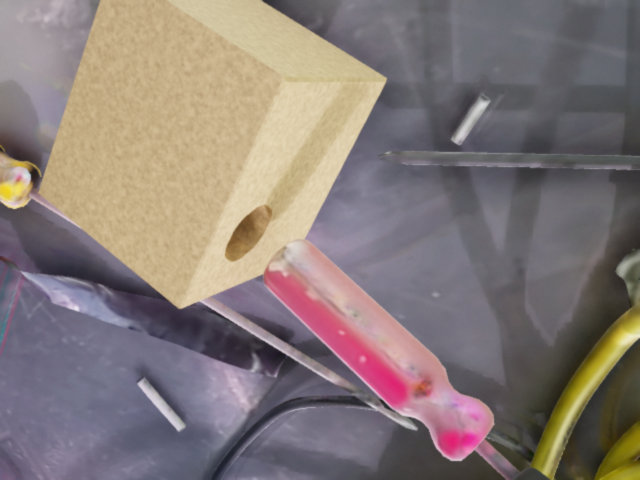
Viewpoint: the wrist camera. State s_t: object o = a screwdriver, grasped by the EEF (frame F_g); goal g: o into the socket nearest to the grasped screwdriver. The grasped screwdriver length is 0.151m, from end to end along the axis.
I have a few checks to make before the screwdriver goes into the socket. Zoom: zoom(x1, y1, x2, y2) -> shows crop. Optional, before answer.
zoom(150, 90, 540, 480)
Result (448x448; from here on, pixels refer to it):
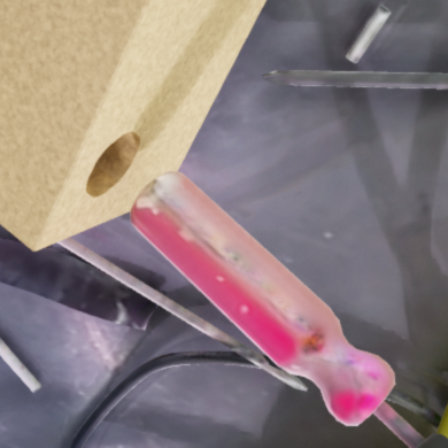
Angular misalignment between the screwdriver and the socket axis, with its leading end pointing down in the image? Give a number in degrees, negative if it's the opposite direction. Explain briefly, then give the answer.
Leading end at (147, 189)
50 mm back along its center line: (312, 345)
If it were straight, that would be at (328, 325)
The difference has a component of 24.9 px down in the image
At about 4.8 px/mm, that's 24.9 / 4.8 = 5.2 mm
Its rear end leans asin(5.2 / 50) = 6° that way, so its leading end points up in the image
So: -6
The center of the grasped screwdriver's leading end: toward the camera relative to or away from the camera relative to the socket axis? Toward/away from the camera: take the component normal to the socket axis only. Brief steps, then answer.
Leading end at (147, 189), socket at (113, 164)
Gap along the axis ≈ 8.2 mm
Pushed straight in, it lands at (120, 169)
Its miss has a component of 8.2 px away from the camera
Scale that way ≈ 1.65 px/mm
Offset = 8.2 / 1.65 = 5.0 mm
So: away
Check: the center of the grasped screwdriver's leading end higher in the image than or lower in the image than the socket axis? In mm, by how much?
0.0 mm
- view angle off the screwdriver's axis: 71°
